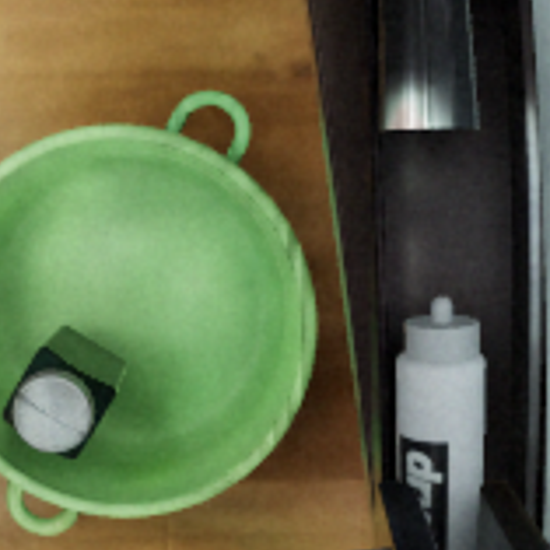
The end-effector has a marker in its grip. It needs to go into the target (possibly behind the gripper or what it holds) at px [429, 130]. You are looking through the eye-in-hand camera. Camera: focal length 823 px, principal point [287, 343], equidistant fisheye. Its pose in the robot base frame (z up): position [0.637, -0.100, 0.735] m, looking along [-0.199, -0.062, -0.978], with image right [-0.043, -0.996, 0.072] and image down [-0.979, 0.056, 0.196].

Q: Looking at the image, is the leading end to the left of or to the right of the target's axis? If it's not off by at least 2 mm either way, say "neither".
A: neither
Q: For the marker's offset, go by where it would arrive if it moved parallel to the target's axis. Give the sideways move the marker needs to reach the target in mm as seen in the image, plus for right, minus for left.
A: -1.5 mm
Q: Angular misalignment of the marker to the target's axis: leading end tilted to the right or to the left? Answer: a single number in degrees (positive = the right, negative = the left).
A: -0.2
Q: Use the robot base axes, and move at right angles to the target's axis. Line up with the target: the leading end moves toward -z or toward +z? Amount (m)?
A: Unclear from this view: somewhere between 0.0050 m -z and 0.0070 m +z. I'd look again from closer, or from another side.
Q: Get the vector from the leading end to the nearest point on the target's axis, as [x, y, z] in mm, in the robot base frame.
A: [0.0, 1.4, -0.8]
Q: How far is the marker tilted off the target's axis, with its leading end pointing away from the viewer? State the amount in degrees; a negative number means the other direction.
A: -0.5
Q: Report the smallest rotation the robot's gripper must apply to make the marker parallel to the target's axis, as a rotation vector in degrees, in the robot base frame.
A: [0, 0, 0]
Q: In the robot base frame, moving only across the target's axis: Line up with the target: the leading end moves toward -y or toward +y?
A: +y
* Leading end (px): [441, 296]
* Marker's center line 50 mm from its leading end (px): [440, 533]
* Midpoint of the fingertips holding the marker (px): [440, 525]
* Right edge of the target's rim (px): [471, 129]
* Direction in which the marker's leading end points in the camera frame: [-0.05, -0.98, -0.21]
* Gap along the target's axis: 0.0320 m
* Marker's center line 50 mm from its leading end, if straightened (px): [439, 533]
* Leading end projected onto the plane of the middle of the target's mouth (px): [437, 129]
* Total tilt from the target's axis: 0.5°
